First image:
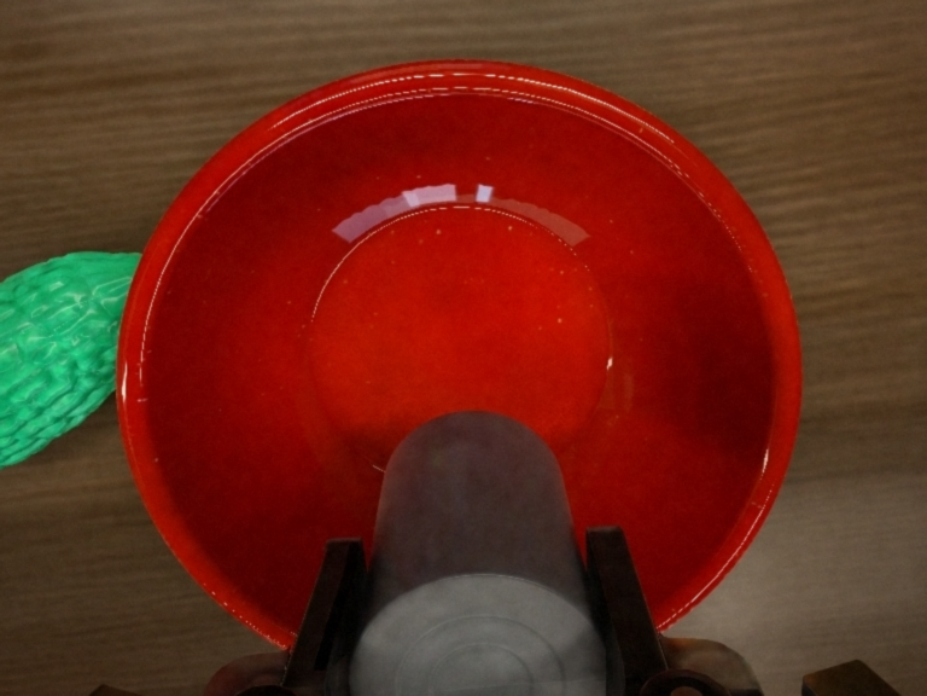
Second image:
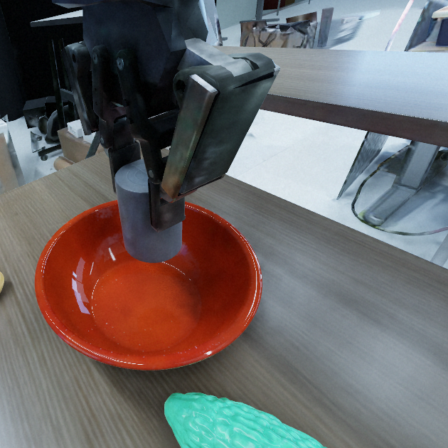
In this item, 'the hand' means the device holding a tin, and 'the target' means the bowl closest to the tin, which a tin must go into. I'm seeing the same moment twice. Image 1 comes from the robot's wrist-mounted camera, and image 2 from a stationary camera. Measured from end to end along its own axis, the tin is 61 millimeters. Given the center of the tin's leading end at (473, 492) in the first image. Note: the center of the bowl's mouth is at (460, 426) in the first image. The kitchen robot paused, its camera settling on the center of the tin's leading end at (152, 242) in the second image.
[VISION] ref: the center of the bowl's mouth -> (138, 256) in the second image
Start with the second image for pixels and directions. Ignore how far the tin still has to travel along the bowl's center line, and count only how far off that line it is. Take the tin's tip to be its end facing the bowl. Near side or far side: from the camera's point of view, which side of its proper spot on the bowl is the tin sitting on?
Far side
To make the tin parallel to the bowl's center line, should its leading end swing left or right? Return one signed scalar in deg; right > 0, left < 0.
1
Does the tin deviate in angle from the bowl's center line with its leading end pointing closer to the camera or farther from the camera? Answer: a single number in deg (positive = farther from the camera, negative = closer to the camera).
0
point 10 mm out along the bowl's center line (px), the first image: (460, 446)
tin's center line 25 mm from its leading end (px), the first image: (475, 555)
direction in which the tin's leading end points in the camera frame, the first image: [0.00, -0.34, 0.94]
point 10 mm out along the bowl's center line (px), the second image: (137, 247)
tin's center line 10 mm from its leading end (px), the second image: (151, 232)
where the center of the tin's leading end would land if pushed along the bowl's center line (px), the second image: (152, 246)
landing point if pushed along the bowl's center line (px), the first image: (473, 482)
